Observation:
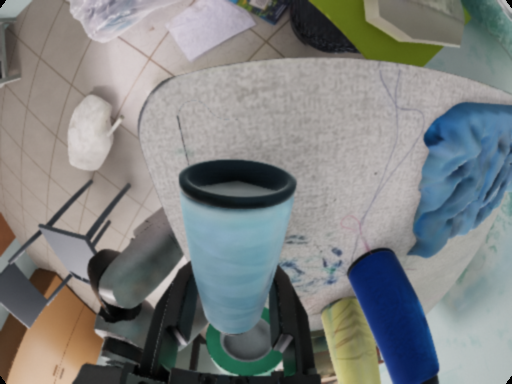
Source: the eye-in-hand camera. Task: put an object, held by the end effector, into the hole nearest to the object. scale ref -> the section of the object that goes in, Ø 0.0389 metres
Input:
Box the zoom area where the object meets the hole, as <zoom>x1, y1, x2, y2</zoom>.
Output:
<zoom>130, 124, 390, 384</zoom>
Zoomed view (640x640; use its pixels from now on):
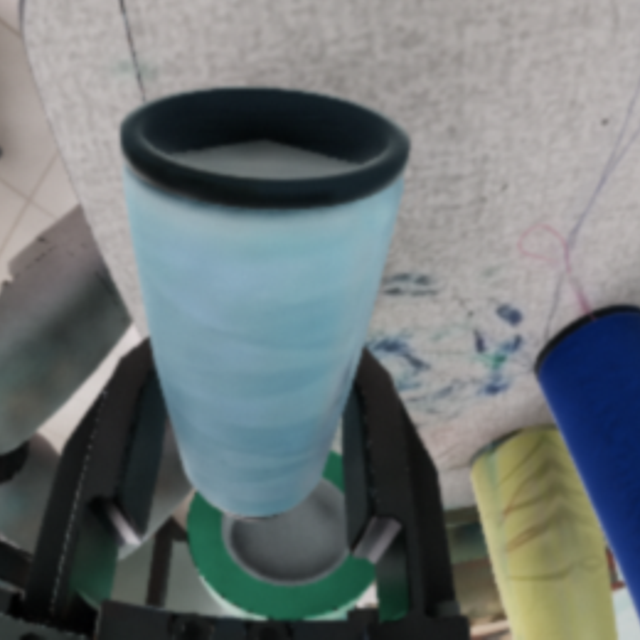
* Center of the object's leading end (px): (253, 482)
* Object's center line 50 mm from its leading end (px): (255, 365)
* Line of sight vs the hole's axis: 19°
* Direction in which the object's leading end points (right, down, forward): [-0.08, 0.92, 0.39]
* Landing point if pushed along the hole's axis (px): (255, 509)
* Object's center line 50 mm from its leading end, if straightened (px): (247, 390)

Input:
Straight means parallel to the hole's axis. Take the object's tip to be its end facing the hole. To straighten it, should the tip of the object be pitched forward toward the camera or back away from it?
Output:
The tip should be pitched back away from the camera.

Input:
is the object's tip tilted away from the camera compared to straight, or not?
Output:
no

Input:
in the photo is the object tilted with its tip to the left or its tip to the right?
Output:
left

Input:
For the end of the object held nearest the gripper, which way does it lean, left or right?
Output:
right

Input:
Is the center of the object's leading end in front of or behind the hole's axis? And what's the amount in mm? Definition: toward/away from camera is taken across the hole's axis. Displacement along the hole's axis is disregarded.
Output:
Behind, 5.5 mm

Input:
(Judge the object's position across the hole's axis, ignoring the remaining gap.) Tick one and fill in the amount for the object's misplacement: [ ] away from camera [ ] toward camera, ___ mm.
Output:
Away from camera, 5.5 mm

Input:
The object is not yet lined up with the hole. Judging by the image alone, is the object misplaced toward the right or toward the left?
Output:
Toward the left

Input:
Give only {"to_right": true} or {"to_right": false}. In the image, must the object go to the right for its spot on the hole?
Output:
{"to_right": true}
